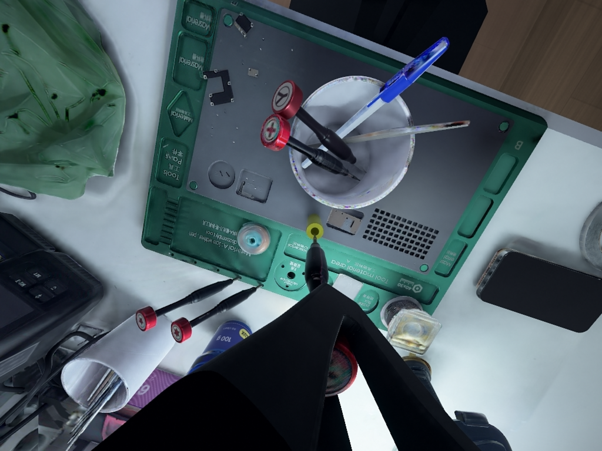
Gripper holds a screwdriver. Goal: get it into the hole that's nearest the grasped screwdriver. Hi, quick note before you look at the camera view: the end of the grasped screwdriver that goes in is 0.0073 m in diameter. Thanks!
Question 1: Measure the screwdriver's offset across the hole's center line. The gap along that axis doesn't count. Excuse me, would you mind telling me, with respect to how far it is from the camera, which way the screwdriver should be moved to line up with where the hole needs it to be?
Nearer the camera
